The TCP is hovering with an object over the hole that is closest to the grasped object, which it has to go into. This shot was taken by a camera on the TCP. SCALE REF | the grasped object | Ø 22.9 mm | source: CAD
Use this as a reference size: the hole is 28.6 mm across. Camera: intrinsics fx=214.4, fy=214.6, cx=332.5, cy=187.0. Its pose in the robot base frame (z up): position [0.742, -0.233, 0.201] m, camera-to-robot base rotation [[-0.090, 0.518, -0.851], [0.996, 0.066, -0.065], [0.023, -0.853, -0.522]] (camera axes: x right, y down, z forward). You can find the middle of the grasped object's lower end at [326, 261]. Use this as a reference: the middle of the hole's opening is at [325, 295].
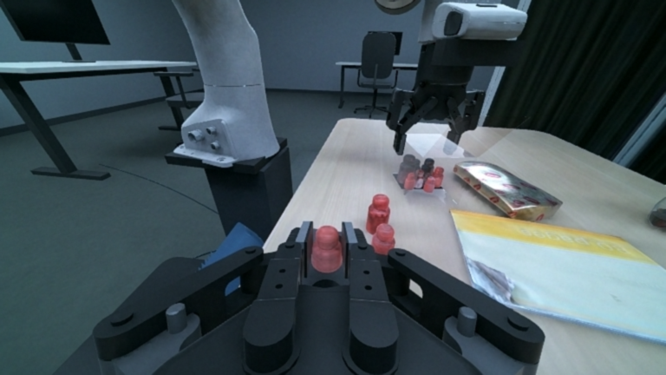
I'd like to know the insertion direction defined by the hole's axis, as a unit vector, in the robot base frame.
[0.00, 0.00, -1.00]
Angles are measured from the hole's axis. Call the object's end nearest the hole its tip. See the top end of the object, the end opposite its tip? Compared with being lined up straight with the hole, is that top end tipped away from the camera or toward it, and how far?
Away from the camera, 5 degrees.
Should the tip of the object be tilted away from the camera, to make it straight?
Yes
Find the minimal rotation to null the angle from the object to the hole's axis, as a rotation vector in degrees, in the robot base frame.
[0, 5, 0]
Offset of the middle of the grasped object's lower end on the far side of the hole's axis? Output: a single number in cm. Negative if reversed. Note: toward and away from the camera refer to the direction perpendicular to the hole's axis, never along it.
1.1
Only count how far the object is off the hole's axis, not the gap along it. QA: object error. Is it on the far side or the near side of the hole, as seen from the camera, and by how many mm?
Far side, 11 mm
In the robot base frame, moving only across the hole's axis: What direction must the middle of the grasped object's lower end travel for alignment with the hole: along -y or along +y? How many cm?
0.1 cm +y
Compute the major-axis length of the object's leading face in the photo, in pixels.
30
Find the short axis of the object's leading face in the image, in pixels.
23
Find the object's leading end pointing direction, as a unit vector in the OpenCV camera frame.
[-0.02, 0.89, 0.45]
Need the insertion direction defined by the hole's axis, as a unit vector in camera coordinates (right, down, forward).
[-0.02, 0.85, 0.52]
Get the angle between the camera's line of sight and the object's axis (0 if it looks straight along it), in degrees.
44
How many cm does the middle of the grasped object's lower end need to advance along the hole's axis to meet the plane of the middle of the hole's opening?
2.7 cm
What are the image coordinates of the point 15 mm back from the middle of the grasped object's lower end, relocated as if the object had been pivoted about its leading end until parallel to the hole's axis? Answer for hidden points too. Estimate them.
[326, 247]
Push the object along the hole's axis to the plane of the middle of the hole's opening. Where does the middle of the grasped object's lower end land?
[326, 283]
